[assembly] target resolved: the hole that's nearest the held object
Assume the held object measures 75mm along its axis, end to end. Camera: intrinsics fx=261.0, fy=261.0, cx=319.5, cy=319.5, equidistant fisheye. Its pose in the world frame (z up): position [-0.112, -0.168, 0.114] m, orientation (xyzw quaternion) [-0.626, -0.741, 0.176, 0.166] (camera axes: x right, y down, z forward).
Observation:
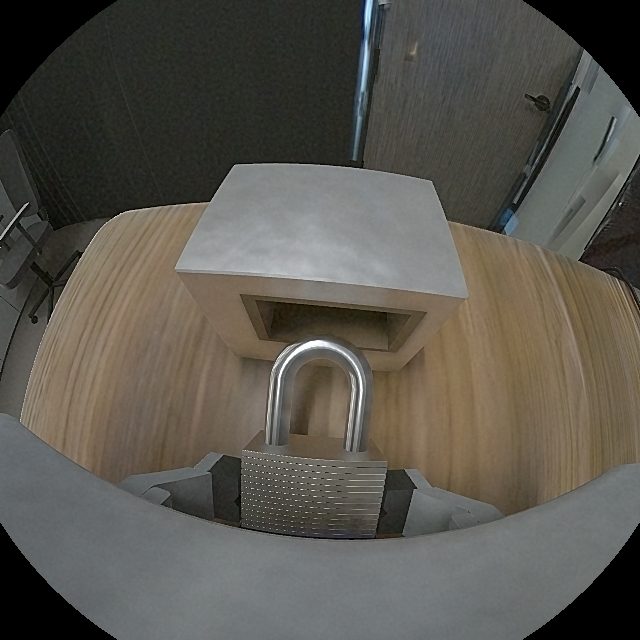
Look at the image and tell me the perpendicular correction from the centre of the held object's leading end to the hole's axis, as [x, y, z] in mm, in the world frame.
[-0.1, 1.6, 0.3]
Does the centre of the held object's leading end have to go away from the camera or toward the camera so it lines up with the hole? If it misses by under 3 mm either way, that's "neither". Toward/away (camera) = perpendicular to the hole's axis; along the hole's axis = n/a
neither
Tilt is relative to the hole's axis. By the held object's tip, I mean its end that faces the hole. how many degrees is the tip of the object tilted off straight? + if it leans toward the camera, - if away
+19°
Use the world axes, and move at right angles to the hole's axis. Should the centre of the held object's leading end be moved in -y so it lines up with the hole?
no
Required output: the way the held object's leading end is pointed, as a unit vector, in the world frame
[-0.94, -0.08, 0.32]
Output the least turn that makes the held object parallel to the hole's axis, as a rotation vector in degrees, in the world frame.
[1, -19, -1]
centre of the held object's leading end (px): (325, 333)
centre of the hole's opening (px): (330, 328)
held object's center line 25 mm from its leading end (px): (318, 412)
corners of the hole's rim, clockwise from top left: (254, 299), (411, 314), (387, 349), (268, 338)
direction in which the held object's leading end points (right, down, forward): [0.08, -0.98, 0.16]
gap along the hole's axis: 1.8 mm
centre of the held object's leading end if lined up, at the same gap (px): (330, 333)
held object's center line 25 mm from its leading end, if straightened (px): (317, 412)
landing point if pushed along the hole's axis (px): (325, 328)
